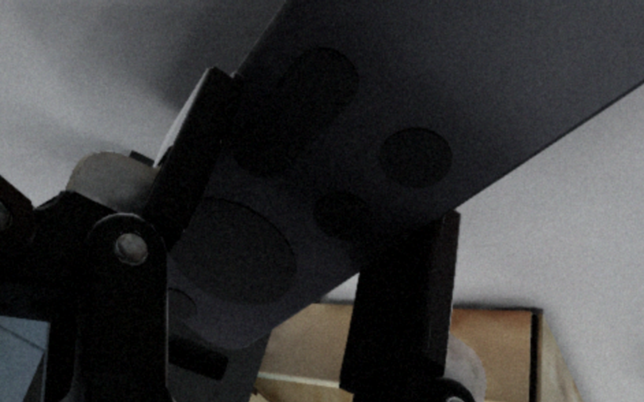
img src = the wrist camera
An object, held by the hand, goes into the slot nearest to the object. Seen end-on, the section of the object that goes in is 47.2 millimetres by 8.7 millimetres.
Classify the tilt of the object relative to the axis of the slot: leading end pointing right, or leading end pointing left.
left
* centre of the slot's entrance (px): (161, 343)
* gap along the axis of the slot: 33.6 mm

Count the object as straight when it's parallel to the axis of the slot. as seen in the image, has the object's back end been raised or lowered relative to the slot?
it's been raised.

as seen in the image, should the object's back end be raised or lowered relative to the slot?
it should be lowered.

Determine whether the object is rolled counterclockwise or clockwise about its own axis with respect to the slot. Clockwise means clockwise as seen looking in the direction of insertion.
clockwise
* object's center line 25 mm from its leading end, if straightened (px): (196, 279)

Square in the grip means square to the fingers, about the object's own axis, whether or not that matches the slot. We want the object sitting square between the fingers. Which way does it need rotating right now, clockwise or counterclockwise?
It needs rotating counterclockwise, by 11.2°.
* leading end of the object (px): (172, 304)
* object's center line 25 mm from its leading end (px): (212, 265)
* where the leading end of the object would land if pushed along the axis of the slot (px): (147, 328)
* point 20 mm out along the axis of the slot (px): (176, 331)

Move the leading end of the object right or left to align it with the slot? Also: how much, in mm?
4.9 mm right

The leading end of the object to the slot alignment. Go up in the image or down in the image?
down

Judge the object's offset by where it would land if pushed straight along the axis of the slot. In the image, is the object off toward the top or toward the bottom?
Top
